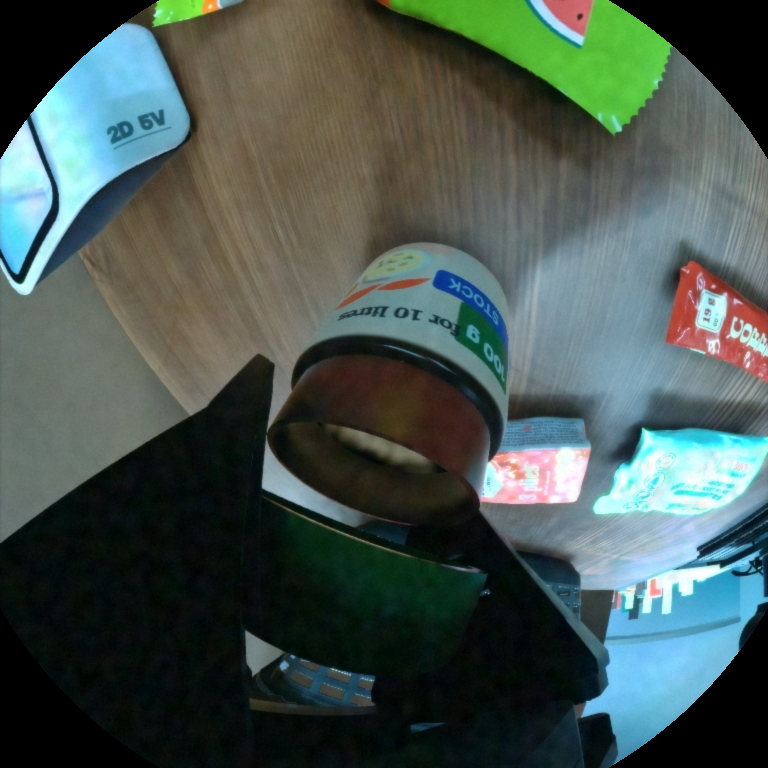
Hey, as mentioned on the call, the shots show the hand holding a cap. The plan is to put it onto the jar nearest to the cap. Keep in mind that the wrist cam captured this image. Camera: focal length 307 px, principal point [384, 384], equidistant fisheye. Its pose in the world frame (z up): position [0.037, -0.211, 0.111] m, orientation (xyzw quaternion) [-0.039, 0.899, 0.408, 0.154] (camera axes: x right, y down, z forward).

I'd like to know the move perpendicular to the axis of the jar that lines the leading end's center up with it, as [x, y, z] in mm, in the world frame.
[0.4, 2.9, 0.0]

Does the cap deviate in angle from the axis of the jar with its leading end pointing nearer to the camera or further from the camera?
nearer

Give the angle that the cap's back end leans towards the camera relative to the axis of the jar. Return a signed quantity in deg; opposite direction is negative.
-13

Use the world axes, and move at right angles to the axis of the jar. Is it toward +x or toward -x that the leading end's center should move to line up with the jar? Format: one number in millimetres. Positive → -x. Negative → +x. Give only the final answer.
-0.4

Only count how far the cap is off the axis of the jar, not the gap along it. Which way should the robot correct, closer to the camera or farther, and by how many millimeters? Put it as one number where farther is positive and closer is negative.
+2.9 mm

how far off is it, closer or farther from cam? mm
closer, 2.9 mm

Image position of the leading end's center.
[349, 528]

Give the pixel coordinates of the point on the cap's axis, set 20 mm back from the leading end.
[320, 600]

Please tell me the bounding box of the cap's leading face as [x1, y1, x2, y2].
[217, 468, 487, 573]

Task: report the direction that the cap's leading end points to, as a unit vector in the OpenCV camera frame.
[0.34, -0.83, 0.43]

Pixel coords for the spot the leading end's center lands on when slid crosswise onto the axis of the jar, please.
[349, 530]

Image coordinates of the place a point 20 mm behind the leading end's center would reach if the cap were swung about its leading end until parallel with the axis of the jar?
[319, 604]

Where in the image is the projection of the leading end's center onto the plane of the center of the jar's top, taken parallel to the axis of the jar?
[367, 482]
